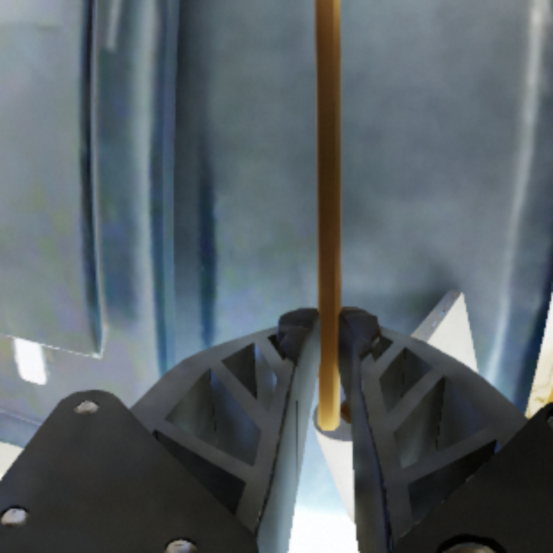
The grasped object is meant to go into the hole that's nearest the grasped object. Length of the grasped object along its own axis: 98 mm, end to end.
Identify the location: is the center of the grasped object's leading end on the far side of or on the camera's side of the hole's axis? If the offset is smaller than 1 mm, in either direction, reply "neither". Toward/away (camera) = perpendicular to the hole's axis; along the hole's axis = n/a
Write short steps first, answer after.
Leading end at (328,424), hole at (361,407)
Gap along the axis ≈ 2.8 mm
Pushed straight in, it lands at (331,433)
Its miss has a component of 15.8 px towards the camera
Scale that way ≈ 2.54 px/mm
Offset = 15.8 / 2.54 = 6.2 mm
=> camera's side

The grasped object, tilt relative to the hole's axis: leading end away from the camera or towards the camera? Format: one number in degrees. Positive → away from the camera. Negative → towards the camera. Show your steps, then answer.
If it were straight, the grasped object would be seen about 52° from end-on
It's seen about 50° from end-on
Its tail end leans 52 - 50 = 2° towards the camera, so its leading end points away from the camera
=> 2

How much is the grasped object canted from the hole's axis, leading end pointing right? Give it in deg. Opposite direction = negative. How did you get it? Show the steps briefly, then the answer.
Leading end at (328,424)
50 mm back along its center line: (329,223)
If it were straight, that would be at (262,230)
The difference has a component of 66.1 px right
At about 5.17 px/mm, that's 66.1 / 5.17 = 12.8 mm
Its tail end leans asin(12.8 / 50) = 15° that way, so its leading end points left
=> -15
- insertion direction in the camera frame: [0.28, 0.95, 0.17]
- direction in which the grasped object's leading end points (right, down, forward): [0.02, 0.98, 0.20]
